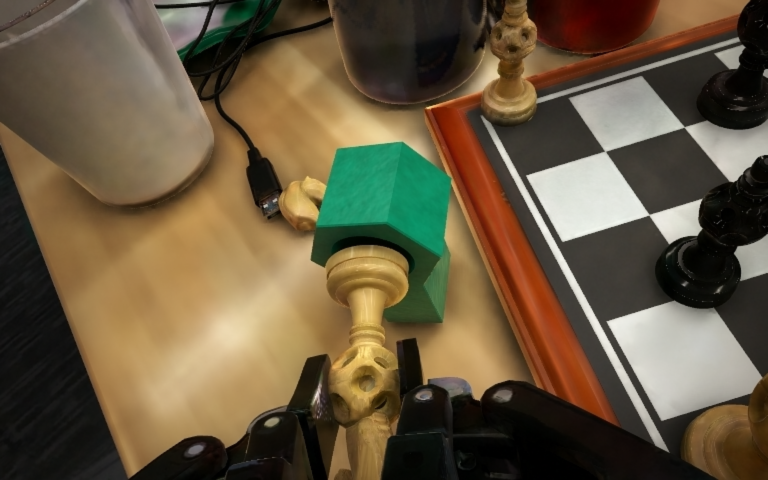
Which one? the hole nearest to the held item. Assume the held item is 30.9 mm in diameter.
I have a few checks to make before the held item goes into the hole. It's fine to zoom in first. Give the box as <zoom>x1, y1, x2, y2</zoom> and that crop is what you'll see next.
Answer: <zoom>90, 100, 470, 480</zoom>
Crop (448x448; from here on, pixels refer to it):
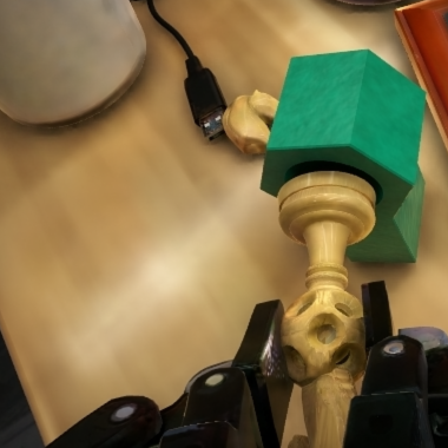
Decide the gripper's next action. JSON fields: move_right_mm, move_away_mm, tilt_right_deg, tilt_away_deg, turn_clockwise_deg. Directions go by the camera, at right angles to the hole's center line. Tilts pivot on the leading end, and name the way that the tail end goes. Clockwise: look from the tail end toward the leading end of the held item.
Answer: {"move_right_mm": 1.4, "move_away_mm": -2.1, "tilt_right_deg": -11, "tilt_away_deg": 6, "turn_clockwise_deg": 0}
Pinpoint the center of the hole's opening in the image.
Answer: [333, 187]
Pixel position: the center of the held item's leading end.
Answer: [326, 199]
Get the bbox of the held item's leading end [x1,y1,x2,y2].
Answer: [277, 170, 375, 224]
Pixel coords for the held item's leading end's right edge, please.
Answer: [375, 201]
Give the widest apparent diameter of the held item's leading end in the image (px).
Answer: 98 px
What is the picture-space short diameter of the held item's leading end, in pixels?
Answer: 53 px
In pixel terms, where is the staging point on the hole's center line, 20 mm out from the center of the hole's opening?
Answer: [321, 245]
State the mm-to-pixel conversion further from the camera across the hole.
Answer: 1.5
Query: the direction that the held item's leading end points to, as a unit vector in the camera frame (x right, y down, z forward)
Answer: [-0.03, -0.81, 0.58]
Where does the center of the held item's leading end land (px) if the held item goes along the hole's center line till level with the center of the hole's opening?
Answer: [328, 190]
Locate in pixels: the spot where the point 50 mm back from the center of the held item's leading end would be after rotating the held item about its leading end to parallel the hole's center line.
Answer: [293, 358]
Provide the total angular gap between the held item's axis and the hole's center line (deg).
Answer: 12°
